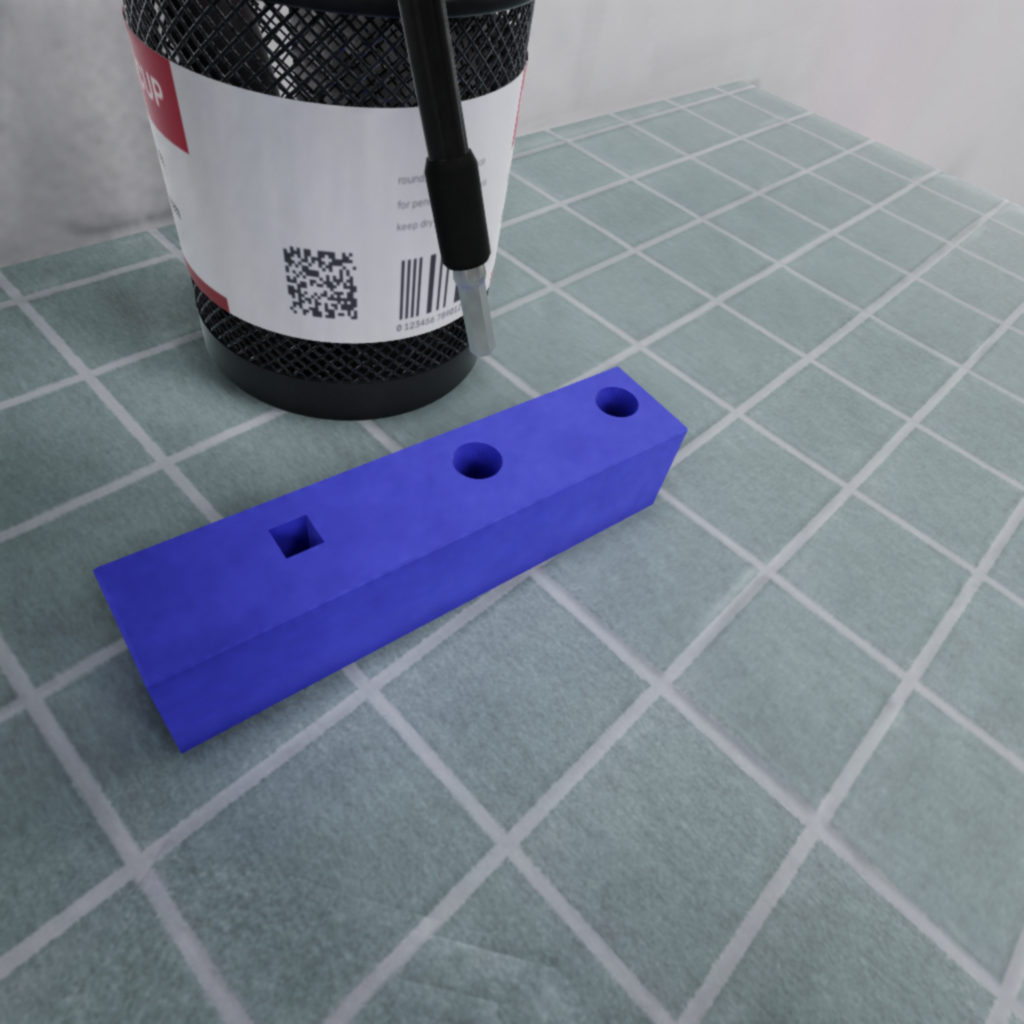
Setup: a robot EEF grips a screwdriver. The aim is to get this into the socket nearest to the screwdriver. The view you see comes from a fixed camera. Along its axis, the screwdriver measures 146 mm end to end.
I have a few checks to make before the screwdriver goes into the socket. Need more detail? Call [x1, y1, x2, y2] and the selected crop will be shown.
[310, 200, 750, 640]
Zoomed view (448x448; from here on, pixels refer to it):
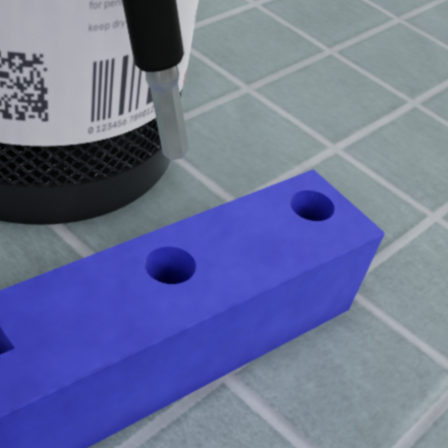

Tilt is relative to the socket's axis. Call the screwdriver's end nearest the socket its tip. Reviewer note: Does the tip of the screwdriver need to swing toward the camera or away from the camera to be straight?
The tip needs to swing 9.0° away from the camera.

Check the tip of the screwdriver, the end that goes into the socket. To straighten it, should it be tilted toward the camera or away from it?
Away from it

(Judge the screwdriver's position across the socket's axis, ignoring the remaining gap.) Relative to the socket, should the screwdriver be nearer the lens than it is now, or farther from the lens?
Farther

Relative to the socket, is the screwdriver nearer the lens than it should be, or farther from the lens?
Nearer

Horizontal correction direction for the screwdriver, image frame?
right

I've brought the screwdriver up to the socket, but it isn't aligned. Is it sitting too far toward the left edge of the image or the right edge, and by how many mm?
The left edge, 2.0 mm

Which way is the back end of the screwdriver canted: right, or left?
It's canted left.

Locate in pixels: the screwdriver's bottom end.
[176, 155]

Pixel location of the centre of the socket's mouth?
[170, 264]

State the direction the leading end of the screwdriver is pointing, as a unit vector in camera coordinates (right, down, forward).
[0.14, 0.76, 0.64]

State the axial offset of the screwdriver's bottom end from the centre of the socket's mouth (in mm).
30.1 mm

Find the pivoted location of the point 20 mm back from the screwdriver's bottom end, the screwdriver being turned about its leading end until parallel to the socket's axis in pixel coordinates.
[193, 46]

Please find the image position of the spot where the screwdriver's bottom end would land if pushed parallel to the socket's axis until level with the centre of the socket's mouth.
[158, 276]
